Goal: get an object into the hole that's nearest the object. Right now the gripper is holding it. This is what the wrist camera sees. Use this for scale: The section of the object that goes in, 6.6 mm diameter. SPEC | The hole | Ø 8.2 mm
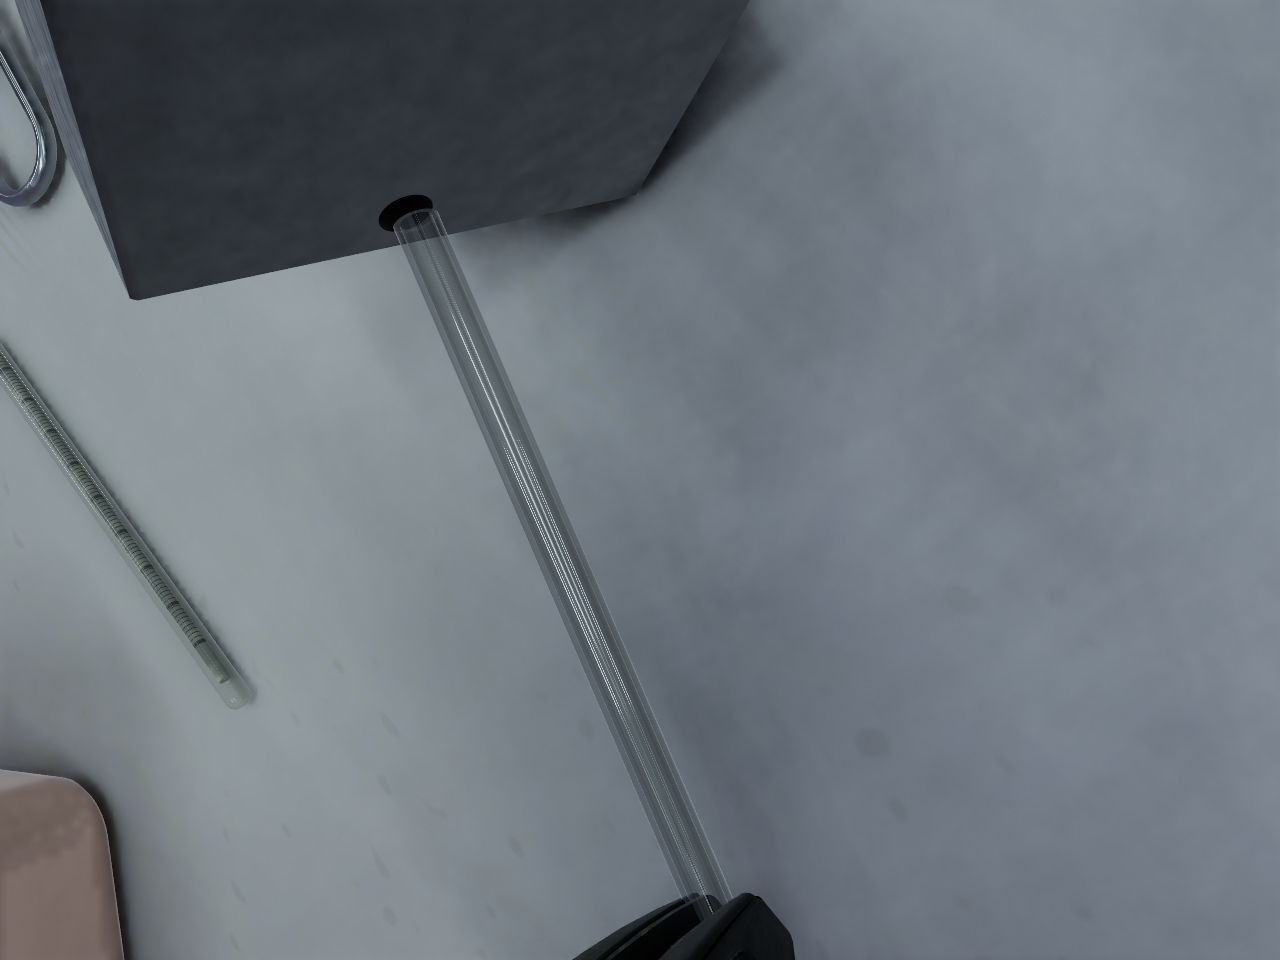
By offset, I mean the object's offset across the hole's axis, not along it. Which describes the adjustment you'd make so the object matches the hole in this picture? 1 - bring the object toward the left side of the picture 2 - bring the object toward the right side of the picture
1

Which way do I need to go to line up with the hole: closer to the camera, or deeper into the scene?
Deeper into the scene.

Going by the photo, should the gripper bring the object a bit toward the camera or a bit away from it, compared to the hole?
A bit away from the camera, 1.8 mm.

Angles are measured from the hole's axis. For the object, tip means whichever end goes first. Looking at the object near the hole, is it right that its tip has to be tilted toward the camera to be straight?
No

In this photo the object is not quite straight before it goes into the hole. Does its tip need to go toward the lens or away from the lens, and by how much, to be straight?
Away from the lens, 8°

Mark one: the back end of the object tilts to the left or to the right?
left

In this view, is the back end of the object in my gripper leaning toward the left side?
Yes

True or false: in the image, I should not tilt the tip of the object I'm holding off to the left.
False
